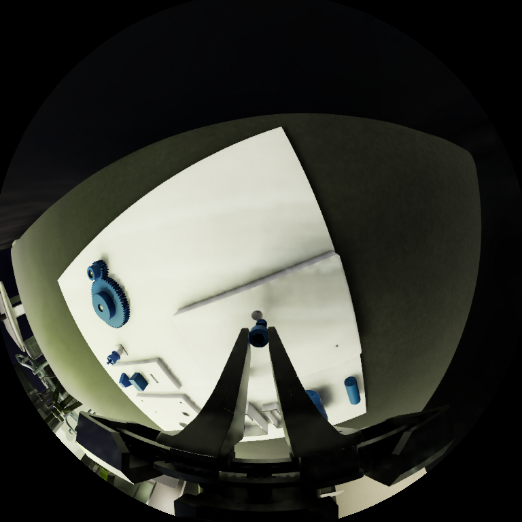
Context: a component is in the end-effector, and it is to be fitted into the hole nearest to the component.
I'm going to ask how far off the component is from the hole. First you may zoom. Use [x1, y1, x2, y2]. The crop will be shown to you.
[230, 290, 330, 390]
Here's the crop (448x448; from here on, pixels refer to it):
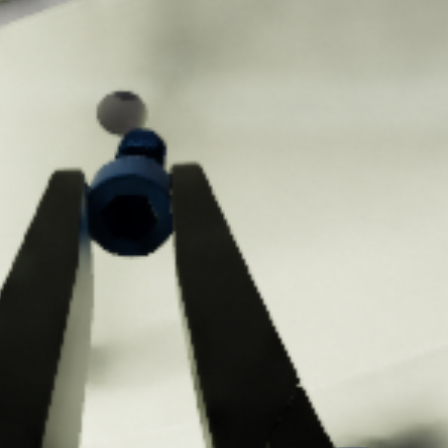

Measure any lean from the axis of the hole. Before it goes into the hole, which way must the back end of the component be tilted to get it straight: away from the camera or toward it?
The back end must be tilted 12° away from the camera.

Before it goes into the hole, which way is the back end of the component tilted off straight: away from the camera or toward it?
The back end is tilted 12° toward the camera.
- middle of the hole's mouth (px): [122, 114]
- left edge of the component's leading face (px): [117, 147]
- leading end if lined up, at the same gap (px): [118, 142]
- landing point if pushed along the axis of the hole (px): [144, 122]
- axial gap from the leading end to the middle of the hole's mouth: 10 mm
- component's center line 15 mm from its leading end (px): [135, 182]
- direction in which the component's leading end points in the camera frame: [0.07, 0.01, 1.00]
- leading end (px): [142, 150]

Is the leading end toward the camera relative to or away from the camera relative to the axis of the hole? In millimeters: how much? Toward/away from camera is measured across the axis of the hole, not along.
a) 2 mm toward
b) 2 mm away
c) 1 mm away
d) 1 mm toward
c

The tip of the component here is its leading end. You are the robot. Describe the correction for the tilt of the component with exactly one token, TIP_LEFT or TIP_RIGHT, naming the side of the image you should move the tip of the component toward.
TIP_LEFT

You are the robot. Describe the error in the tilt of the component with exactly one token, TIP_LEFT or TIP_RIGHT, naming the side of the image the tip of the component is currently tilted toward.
TIP_RIGHT
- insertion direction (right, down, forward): [0.05, -0.20, 0.98]
